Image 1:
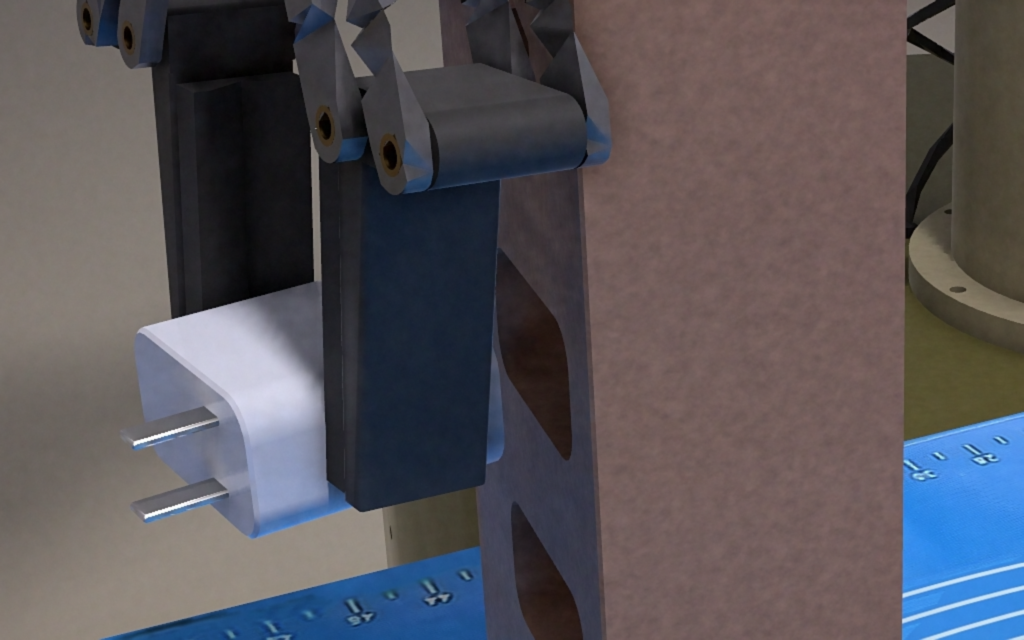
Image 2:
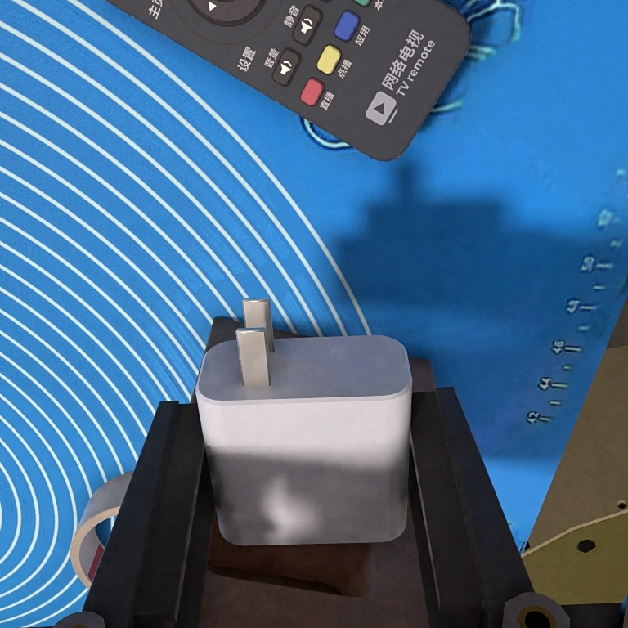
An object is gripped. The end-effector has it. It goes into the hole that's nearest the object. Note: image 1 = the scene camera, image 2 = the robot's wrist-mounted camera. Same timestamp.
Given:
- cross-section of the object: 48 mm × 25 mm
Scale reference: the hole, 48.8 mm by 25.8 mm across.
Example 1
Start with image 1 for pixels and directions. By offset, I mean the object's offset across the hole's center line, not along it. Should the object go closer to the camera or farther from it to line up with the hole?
Closer

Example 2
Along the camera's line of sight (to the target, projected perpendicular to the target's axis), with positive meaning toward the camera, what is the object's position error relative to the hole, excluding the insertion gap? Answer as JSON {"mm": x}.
{"mm": -2}

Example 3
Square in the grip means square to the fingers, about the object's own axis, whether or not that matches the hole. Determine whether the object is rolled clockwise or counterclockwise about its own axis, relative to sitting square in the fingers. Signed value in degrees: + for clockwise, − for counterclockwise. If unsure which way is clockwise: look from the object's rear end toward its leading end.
+0.7

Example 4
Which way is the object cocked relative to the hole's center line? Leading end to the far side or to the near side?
far side

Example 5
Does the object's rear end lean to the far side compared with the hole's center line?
no

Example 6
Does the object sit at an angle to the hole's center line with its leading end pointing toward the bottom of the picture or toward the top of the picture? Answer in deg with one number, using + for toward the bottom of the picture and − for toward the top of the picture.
-6.5

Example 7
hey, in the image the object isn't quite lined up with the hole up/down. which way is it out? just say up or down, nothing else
up

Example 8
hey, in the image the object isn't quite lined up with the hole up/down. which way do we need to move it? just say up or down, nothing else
down
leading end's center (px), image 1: x=433, y=360
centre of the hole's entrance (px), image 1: x=530, y=349
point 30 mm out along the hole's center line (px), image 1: x=361, y=377
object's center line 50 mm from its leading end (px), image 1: x=164, y=438
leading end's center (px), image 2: x=312, y=505
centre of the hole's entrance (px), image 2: x=290, y=545
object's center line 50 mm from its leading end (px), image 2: x=302, y=348
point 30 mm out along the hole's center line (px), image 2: x=314, y=469
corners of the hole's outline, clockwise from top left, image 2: x=209, y=495, x=372, y=523, x=378, y=601, x=194, y=571
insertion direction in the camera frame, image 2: [-0.23, 0.83, 0.51]
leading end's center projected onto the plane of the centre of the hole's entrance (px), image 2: x=299, y=547
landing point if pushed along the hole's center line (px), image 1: x=527, y=345
